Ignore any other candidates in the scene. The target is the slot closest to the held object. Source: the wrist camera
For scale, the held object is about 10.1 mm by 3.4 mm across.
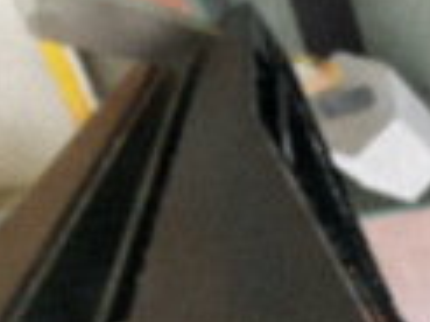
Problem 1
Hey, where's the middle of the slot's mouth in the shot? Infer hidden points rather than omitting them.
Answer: [345, 103]
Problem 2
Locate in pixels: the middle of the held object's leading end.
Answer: [315, 82]
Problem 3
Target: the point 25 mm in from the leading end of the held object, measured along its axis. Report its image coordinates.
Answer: [267, 68]
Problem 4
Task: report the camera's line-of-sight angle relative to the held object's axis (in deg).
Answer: 18
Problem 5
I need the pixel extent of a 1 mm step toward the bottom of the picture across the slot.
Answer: 5.7
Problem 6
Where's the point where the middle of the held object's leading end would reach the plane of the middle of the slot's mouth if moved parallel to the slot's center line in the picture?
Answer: [318, 84]
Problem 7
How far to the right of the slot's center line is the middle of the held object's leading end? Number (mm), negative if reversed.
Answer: -5
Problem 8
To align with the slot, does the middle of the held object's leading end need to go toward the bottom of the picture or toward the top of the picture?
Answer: Down
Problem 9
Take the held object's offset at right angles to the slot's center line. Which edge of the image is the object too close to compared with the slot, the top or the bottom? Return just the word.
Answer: top
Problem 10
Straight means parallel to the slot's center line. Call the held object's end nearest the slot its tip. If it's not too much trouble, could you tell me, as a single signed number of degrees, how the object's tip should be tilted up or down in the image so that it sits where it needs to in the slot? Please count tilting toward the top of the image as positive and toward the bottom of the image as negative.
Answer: -13°
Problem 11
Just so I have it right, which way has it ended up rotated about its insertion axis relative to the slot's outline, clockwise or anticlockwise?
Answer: Anticlockwise
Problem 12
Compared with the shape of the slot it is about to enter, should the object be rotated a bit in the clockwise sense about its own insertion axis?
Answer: Yes
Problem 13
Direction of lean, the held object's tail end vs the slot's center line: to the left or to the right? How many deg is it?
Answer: 3° right
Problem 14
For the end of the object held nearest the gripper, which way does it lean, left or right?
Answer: right
